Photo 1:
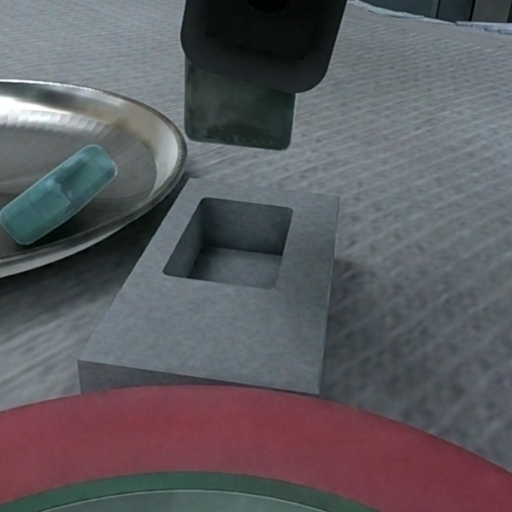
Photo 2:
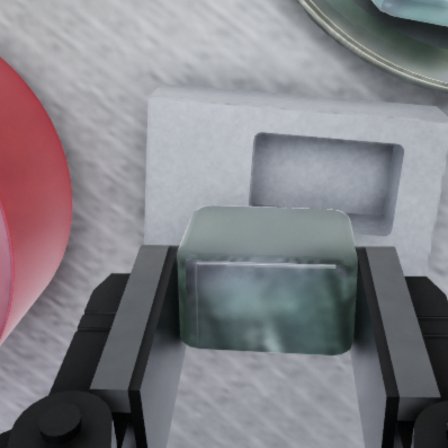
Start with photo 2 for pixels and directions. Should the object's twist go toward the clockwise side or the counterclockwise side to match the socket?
clockwise
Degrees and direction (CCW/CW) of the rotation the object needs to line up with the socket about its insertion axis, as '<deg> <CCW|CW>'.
4 CW
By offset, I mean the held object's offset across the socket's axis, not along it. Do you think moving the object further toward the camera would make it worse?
No
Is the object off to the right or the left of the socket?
It's off to the left.
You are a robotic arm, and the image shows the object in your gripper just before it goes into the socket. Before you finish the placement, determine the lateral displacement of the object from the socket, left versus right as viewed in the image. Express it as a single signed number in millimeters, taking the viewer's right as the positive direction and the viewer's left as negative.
-12.4 mm
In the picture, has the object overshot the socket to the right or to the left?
It has overshot to the left.
